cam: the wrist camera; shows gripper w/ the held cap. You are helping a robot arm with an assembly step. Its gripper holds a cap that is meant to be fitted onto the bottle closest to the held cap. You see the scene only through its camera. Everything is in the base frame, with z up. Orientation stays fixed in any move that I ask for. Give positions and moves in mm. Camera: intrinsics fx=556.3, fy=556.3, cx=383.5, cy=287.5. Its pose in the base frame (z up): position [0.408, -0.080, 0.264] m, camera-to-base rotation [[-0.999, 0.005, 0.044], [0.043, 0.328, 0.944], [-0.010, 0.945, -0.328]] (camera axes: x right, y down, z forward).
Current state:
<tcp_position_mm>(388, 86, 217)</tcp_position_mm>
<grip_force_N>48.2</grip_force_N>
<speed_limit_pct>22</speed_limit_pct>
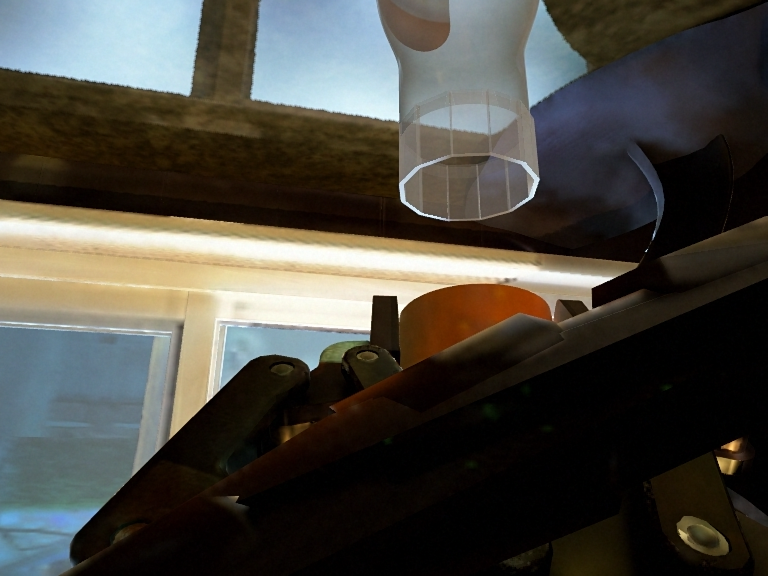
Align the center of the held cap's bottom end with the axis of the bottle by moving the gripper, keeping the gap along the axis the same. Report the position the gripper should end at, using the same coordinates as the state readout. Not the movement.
(390, 69, 217)
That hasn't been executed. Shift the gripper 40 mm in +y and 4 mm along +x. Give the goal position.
(392, 126, 217)
